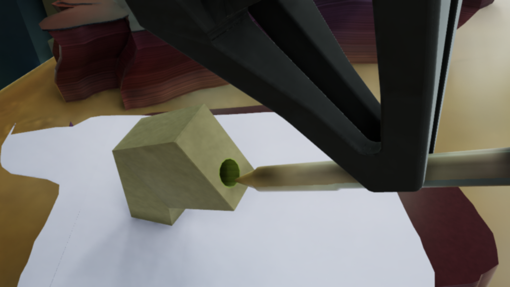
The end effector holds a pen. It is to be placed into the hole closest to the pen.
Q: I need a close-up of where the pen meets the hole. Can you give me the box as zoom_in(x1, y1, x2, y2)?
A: zoom_in(200, 130, 300, 230)
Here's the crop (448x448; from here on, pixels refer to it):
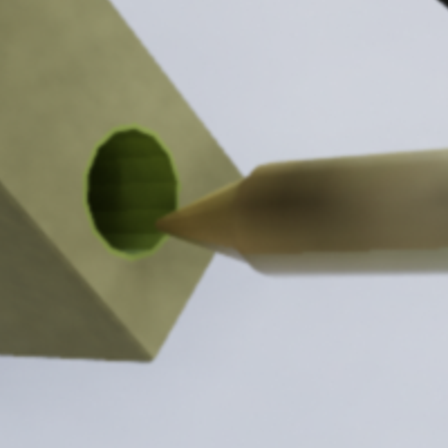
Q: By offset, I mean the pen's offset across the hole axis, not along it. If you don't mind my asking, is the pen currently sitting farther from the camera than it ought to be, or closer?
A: farther
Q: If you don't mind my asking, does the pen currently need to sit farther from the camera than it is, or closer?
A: closer
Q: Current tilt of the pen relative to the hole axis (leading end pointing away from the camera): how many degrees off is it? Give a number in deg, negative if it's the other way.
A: 1
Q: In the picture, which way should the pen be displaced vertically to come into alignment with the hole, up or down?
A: Up
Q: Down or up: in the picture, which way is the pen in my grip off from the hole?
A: down
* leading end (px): (160, 225)
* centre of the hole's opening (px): (133, 191)
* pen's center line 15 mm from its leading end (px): (289, 218)
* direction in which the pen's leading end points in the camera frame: [-0.74, 0.10, 0.67]
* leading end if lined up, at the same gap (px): (139, 191)
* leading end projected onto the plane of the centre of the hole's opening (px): (154, 225)
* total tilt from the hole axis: 1°
